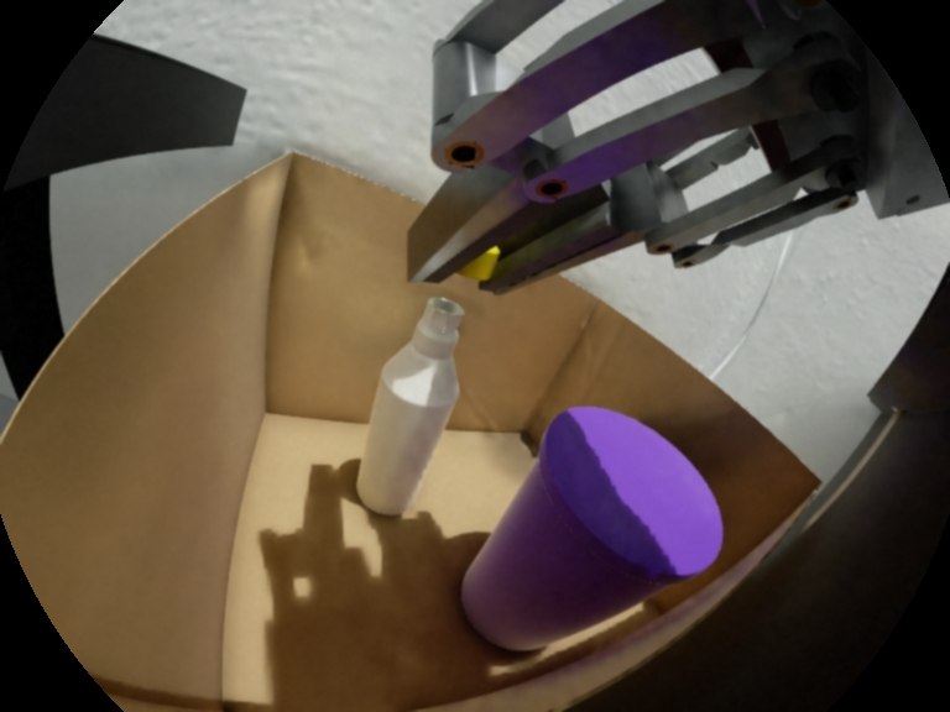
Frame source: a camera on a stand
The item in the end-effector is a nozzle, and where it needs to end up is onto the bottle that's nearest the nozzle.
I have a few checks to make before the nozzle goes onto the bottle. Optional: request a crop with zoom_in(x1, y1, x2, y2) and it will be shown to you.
zoom_in(370, 210, 500, 340)
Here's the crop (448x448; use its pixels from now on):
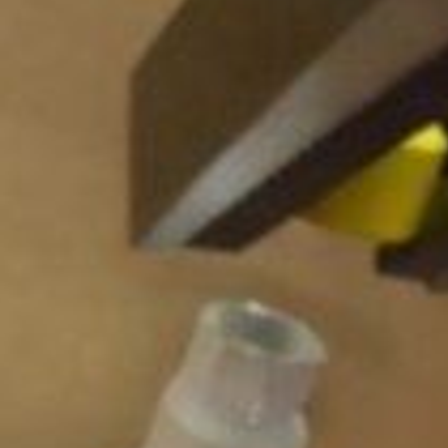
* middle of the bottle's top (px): (264, 330)
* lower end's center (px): (325, 205)
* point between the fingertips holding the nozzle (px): (311, 178)
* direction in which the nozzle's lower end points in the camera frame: [-0.35, 0.82, 0.46]
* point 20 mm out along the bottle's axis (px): (321, 170)
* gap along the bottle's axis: 17.5 mm
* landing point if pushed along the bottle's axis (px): (273, 348)
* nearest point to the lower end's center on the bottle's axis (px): (313, 191)
